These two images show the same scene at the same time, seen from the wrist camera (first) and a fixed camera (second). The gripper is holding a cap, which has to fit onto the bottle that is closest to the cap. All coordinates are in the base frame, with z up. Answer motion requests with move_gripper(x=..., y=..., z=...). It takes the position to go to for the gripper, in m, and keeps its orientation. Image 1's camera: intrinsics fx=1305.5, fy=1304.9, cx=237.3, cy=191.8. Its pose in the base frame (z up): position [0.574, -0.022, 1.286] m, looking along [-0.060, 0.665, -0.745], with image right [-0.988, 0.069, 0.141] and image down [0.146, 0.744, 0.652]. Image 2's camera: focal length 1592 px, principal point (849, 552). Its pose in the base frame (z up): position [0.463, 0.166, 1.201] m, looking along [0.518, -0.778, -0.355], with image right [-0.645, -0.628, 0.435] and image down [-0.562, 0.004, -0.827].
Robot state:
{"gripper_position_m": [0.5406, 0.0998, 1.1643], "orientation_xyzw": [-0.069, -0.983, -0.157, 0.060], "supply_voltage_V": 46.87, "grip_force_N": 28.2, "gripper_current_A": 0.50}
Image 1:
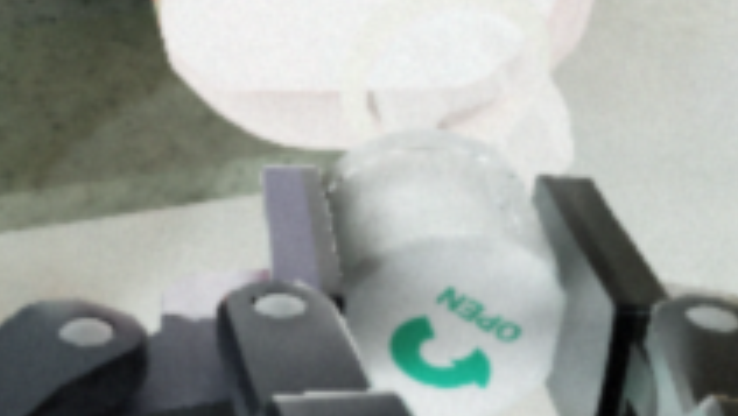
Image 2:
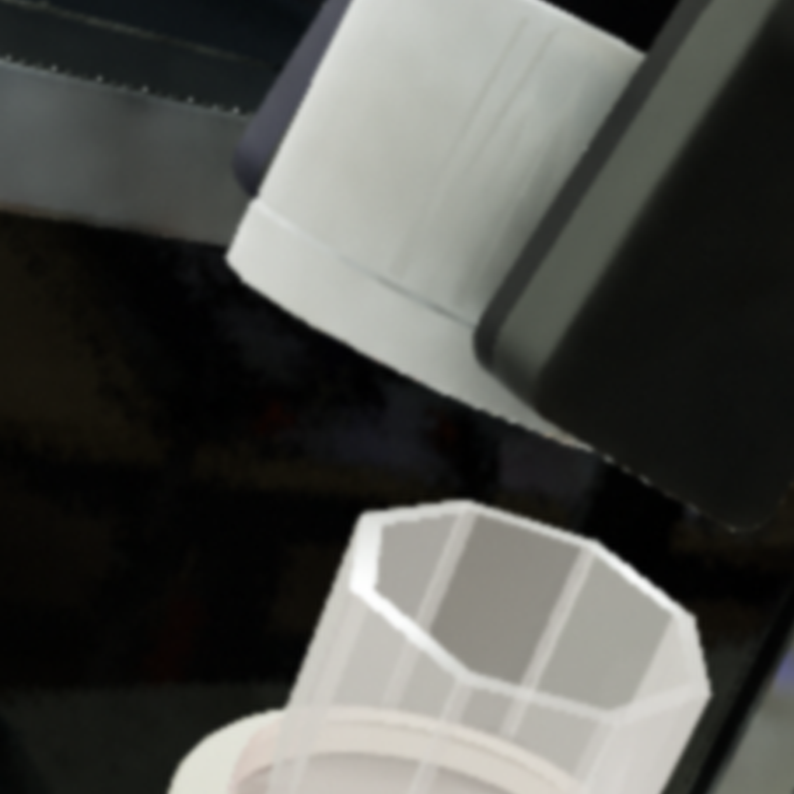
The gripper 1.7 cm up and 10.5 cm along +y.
move_gripper(x=0.5406, y=0.2048, z=1.1813)
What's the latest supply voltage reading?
46.87 V
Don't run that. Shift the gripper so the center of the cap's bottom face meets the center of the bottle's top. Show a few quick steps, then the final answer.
Now at [0.5406, 0.0998, 1.1643]
Move by [-0.0130, -0.0017, -0.0096]
x: 0.5406 - 0.0130 = 0.5276
y: 0.0998 - 0.0017 = 0.0981
z: 1.1643 - 0.0096 = 1.1547
Answer: move_gripper(x=0.5276, y=0.0981, z=1.1547)
